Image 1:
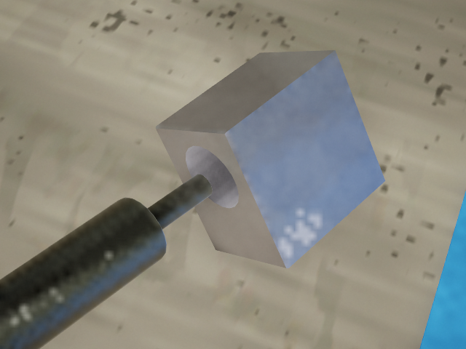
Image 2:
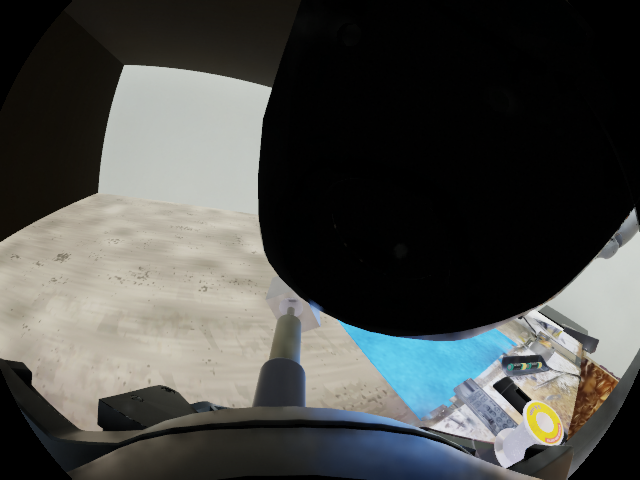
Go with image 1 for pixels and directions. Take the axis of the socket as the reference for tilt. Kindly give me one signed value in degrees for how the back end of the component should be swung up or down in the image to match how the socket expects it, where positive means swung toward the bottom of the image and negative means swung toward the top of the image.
+2°
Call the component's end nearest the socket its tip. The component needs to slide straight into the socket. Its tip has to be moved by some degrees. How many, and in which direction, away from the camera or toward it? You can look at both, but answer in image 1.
3 degrees, toward the camera.
